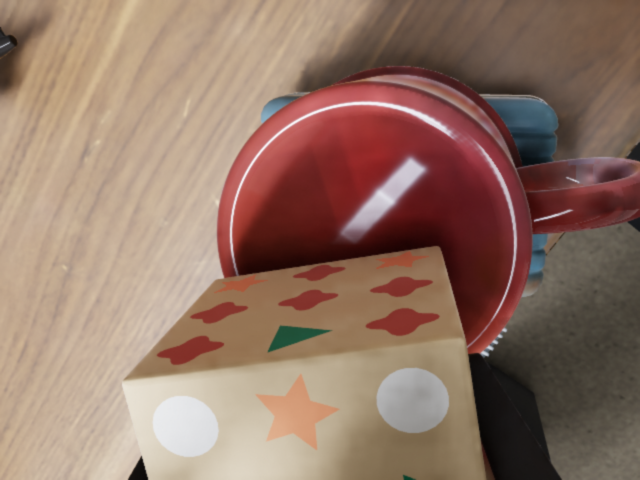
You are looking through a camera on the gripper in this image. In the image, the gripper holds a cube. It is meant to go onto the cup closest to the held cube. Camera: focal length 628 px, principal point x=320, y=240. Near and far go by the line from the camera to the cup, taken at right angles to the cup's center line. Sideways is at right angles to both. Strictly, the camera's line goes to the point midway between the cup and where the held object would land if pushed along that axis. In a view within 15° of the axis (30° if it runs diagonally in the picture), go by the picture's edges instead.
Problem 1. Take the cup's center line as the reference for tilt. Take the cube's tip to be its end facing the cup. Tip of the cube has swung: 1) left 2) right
1
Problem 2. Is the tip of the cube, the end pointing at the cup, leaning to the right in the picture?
No
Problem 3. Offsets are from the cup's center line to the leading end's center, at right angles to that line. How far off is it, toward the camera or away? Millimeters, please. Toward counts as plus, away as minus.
-29.3 mm
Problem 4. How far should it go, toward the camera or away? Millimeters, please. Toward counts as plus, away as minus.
+29.3 mm
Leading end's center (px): x=344, y=367
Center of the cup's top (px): x=365, y=246
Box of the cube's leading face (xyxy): [213, 243, 471, 475]
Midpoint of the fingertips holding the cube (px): x=321, y=382
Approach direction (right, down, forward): [0.21, -0.23, 0.95]
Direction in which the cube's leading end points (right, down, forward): [0.12, -0.24, 0.96]
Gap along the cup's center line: 7.4 mm
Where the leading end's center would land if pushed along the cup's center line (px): x=349, y=355
